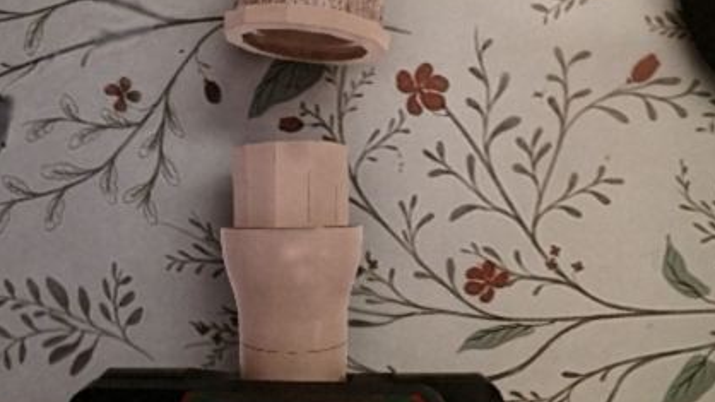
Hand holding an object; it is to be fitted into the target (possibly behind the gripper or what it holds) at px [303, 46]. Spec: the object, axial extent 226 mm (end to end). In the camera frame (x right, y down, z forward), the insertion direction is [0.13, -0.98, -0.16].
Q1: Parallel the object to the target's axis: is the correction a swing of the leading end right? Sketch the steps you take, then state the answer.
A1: Leading end at [289, 149]
50 mm back along its center line: [292, 303]
If it were straight, that would be at [268, 297]
The difference has a component of 23.5 px right
At about 3.02 px/mm, that's 23.5 / 3.02 = 7.8 mm
Its rear end leans asin(7.8 / 50) = 9° that way, so its leading end points left
Answer: yes
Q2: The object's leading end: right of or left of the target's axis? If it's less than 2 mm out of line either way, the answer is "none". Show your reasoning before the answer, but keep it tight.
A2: Leading end at [289, 149], target at [303, 46]
Gap along the axis ≈ 31.9 mm
Pushed straight in, it lands at [304, 46]
Its miss has a component of 0.3 px right
Scale that way ≈ 3.21 px/mm
Offset = 0.3 / 3.21 = 0.1 mm
Answer: none
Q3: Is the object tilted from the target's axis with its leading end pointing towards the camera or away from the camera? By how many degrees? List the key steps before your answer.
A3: If it were straight, the object would be seen about 89° from end-on
It's seen about 82° from end-on
Its rear end leans 89 - 82 = 7° towards the camera, so its leading end points away from the camera
Answer: 7° away
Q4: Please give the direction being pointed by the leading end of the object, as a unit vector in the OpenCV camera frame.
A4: [-0.02, -1.00, -0.04]
